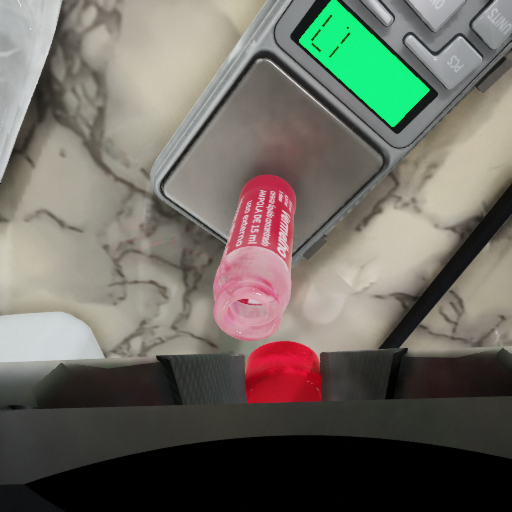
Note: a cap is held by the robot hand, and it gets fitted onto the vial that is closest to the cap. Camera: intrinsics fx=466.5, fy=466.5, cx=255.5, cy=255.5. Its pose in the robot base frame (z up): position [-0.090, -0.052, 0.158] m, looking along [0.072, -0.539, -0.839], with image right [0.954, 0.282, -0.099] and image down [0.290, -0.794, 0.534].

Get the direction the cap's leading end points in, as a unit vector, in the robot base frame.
[-0.11, 0.06, -0.99]
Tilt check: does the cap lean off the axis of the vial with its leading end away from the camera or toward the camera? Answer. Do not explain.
Toward
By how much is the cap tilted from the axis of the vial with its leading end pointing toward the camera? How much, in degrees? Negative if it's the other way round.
4.5
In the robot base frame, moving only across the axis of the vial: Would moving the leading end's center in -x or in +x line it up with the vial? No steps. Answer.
-x
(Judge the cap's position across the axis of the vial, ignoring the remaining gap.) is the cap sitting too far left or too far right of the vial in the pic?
too far right
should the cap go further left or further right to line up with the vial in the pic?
further left
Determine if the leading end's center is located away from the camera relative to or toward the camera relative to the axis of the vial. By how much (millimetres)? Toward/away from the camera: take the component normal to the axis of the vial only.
6.2 mm away
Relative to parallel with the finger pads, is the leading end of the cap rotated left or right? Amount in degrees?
0.5° left
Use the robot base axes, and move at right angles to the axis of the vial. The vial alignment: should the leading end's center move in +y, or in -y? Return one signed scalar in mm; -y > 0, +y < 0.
-4.2
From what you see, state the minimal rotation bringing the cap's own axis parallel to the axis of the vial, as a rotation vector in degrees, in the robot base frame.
[-3, -6, 0]
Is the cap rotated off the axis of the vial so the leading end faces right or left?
Left
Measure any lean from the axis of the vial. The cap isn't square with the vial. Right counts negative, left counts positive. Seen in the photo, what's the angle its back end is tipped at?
-5.7°
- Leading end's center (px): [282, 364]
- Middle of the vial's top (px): [247, 316]
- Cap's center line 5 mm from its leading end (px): [283, 383]
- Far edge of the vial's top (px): [244, 342]
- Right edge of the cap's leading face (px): [319, 366]
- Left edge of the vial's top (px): [212, 312]
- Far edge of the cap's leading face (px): [278, 387]
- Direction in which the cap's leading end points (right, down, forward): [0.01, -0.61, 0.79]
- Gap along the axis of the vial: 7.2 mm
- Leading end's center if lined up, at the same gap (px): [243, 338]
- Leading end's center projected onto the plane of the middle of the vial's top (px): [284, 342]
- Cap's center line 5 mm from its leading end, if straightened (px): [281, 382]
